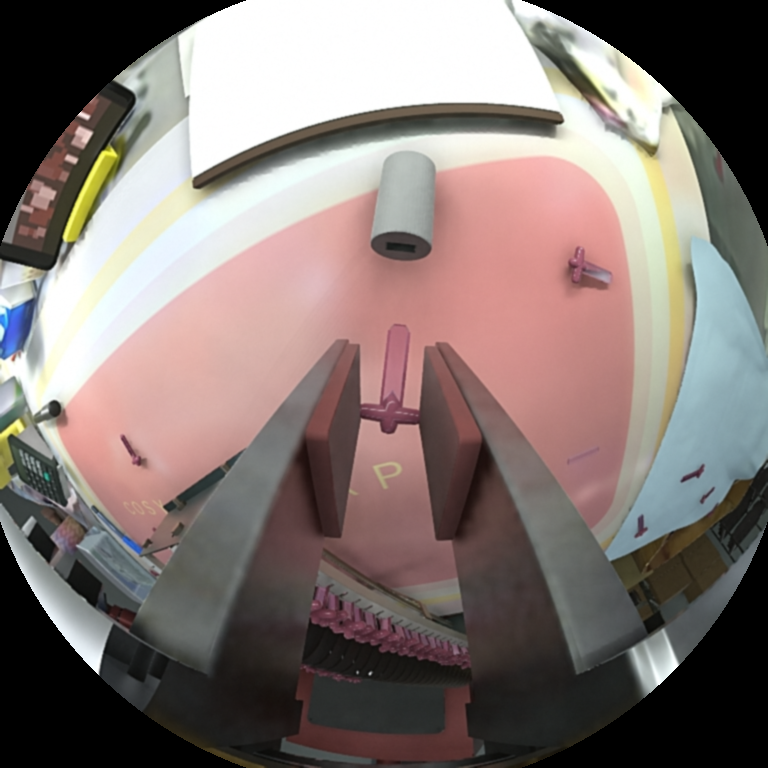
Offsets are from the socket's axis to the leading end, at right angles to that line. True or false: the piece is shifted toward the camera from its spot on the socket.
True
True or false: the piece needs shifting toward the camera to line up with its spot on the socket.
False
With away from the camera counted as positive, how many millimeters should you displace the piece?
4 mm
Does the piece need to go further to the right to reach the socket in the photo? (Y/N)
N
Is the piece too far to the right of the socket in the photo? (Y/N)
Y
